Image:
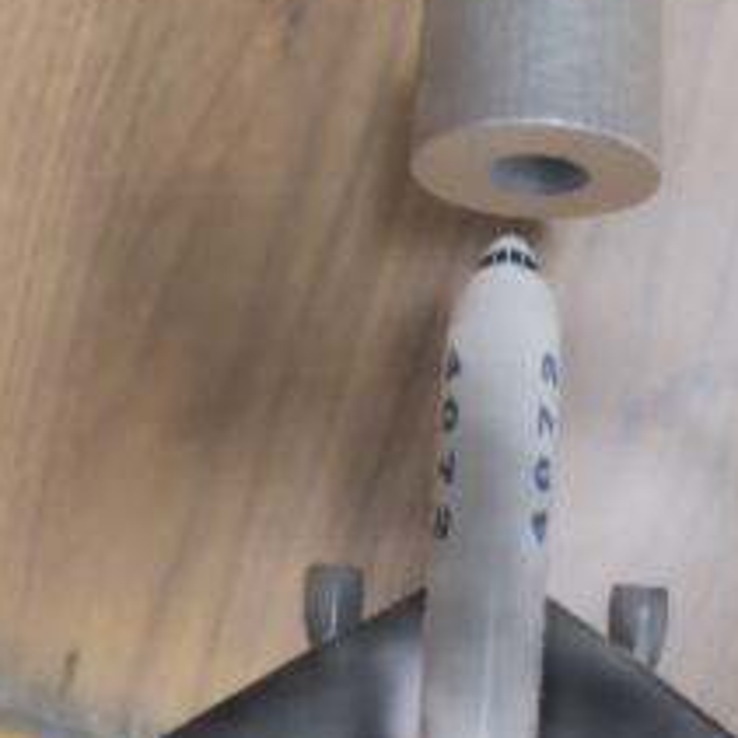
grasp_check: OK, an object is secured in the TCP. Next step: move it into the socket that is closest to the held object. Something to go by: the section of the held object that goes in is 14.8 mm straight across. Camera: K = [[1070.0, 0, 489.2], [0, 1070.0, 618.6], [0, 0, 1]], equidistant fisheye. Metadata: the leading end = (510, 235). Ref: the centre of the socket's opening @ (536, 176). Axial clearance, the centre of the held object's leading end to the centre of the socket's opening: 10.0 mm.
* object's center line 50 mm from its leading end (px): (487, 578)
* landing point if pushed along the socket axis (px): (514, 172)
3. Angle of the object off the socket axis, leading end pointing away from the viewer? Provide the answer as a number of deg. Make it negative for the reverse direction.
0
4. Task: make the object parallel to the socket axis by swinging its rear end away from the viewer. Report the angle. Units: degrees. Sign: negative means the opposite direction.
0
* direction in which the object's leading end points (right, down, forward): [0.07, -1.00, -0.01]
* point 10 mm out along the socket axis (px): (533, 238)
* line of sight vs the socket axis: 67 degrees
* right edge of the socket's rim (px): (590, 179)
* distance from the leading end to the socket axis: 3.3 mm
